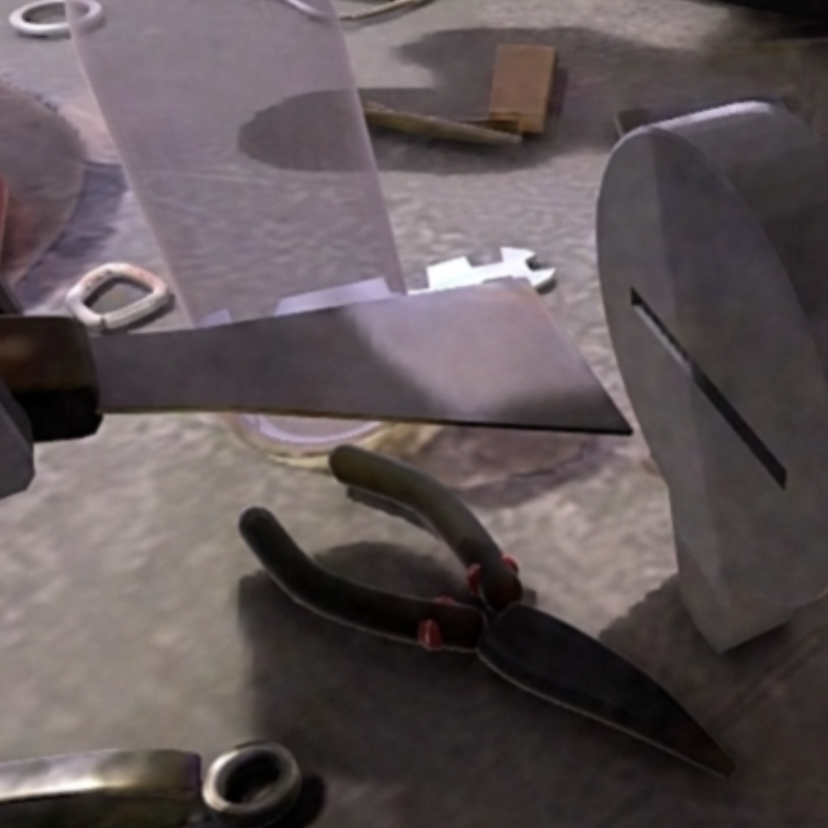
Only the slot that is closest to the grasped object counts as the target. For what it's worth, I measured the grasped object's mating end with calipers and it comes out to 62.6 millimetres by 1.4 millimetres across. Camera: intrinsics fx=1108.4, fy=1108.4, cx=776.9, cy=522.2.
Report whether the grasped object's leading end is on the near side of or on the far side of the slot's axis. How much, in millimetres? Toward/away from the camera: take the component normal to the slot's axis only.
21 mm to the far side
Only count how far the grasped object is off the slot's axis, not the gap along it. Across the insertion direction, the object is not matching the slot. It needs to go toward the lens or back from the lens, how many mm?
Toward the lens, 21 mm.
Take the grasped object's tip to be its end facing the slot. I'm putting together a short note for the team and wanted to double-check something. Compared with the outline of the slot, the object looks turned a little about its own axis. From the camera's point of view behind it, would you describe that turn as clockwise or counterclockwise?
Counterclockwise
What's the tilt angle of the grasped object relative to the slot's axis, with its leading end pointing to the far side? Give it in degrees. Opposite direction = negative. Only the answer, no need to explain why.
8.5
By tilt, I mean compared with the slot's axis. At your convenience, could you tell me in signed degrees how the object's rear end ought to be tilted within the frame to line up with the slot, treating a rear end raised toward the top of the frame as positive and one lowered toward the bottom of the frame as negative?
-13.3°
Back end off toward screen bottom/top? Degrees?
Toward screen top, 13.3°
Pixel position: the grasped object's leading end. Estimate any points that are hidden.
(576, 350)
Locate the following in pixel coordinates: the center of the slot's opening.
(702, 381)
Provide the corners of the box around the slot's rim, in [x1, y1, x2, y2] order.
[630, 284, 786, 491]
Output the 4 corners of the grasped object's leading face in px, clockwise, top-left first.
(527, 276), (635, 430), (634, 435), (526, 281)
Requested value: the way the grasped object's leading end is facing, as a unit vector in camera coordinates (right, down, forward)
[0.83, -0.13, 0.55]
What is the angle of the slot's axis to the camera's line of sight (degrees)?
67.9
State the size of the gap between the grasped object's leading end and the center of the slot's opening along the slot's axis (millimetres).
18
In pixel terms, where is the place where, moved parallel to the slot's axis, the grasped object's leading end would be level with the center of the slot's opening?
(646, 327)
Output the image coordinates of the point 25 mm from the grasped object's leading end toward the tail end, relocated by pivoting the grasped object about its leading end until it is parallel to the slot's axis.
(469, 385)
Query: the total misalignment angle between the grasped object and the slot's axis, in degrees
15.8
